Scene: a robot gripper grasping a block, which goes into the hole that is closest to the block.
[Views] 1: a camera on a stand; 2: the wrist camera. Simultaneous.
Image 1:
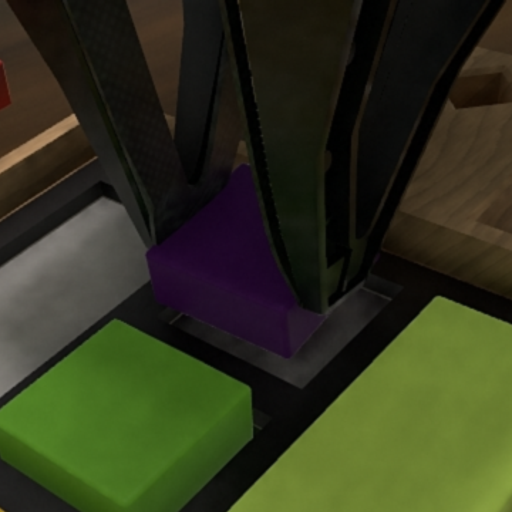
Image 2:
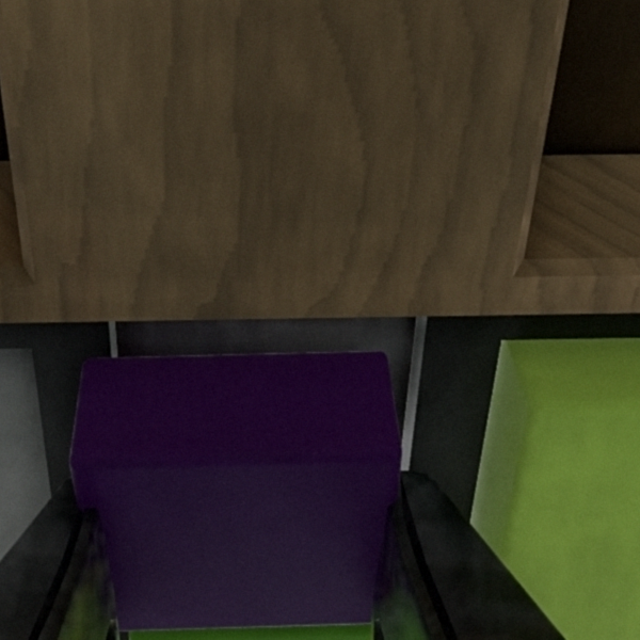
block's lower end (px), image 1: [267, 280]
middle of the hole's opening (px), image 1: [279, 302]
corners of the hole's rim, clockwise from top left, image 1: [154, 317], [261, 229], [405, 287], [302, 389]
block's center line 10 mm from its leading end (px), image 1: [261, 234]
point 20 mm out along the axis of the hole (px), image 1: [277, 201]
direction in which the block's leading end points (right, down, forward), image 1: [0.16, 0.69, 0.71]
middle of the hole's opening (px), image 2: [266, 423]
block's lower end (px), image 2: [238, 444]
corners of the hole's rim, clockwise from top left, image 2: [106, 312], [429, 306], [403, 518], [124, 525]
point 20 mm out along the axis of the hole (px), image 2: [276, 609]
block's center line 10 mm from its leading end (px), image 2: [239, 540]
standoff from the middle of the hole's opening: 0.30 cm
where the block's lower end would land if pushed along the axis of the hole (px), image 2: [237, 420]
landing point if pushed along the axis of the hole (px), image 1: [267, 294]
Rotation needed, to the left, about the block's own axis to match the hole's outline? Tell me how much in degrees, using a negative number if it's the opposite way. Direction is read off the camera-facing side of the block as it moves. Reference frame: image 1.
1.3
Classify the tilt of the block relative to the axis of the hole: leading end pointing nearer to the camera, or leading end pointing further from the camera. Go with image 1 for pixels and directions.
further
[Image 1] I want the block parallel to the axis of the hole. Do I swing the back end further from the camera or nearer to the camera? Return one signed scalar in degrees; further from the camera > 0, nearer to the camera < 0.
4.2
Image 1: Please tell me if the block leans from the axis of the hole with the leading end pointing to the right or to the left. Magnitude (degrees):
right, 3.9 degrees
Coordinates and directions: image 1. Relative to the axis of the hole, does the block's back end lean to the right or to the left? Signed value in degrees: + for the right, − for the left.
-3.9
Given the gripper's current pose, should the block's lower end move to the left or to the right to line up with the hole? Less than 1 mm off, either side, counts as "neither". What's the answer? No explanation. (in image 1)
right
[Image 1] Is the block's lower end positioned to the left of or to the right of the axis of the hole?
left
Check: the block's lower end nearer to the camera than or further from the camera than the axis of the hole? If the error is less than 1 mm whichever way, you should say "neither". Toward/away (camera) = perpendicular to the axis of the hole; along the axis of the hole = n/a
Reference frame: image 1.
further
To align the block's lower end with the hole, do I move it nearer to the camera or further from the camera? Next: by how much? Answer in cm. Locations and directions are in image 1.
nearer, 0.21 cm
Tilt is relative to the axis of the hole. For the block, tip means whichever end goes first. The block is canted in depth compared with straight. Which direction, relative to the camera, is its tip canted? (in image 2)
Toward the camera
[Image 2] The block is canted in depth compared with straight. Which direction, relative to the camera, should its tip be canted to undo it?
Away from the camera
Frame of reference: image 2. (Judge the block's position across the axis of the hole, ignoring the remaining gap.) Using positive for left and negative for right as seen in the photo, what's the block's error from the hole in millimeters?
+2.9 mm
